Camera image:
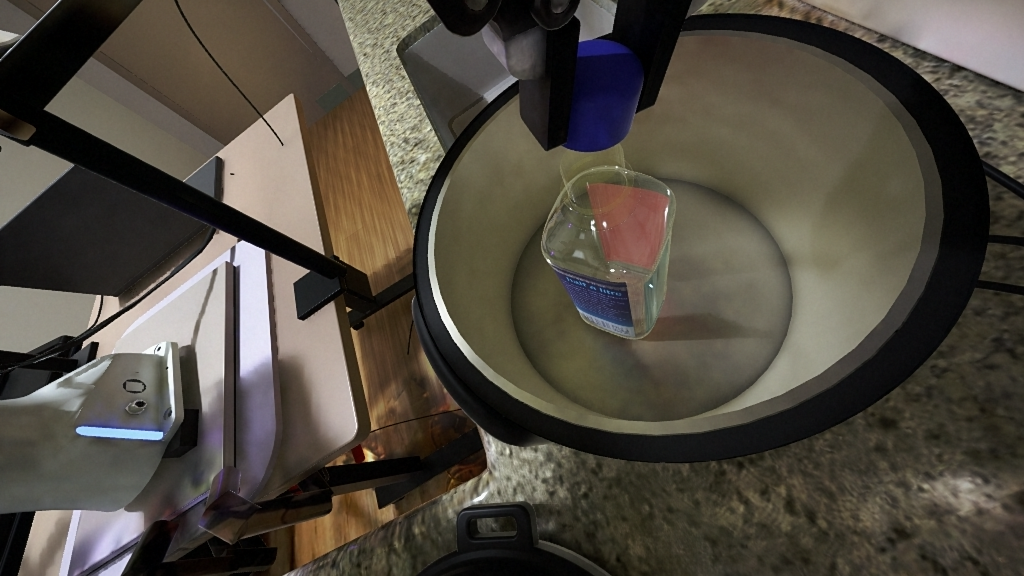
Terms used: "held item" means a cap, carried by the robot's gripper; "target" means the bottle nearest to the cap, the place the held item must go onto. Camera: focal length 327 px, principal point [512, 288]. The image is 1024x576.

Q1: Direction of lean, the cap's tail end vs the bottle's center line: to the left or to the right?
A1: Right
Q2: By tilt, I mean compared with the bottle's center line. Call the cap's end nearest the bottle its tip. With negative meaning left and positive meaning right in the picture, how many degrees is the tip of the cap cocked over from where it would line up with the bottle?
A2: -16°
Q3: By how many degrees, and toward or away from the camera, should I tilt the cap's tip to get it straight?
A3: 3 degrees, toward the camera.
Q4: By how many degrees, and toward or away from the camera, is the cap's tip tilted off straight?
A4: 3 degrees, away from the camera.
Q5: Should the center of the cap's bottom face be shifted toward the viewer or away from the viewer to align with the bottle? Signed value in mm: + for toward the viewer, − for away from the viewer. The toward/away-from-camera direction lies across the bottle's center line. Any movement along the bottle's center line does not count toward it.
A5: 3.8
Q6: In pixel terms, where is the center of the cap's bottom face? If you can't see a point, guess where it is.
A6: [587, 119]
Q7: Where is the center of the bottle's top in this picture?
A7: [590, 160]
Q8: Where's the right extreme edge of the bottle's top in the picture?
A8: [623, 150]
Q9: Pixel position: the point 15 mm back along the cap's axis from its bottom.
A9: [593, 80]
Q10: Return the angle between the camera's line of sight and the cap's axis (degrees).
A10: 49
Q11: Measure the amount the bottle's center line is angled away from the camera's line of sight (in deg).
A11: 44
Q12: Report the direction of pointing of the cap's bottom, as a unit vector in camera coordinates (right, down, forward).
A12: [0.09, 0.37, 0.92]
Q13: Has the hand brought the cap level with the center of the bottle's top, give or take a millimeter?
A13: No
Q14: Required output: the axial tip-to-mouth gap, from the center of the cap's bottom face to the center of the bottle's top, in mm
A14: 16.2
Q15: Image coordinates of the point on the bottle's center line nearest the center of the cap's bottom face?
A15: [583, 129]
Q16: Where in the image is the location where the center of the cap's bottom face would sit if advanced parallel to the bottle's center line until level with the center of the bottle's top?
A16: [594, 152]
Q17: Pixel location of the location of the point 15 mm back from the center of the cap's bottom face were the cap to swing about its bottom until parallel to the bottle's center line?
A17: [579, 82]
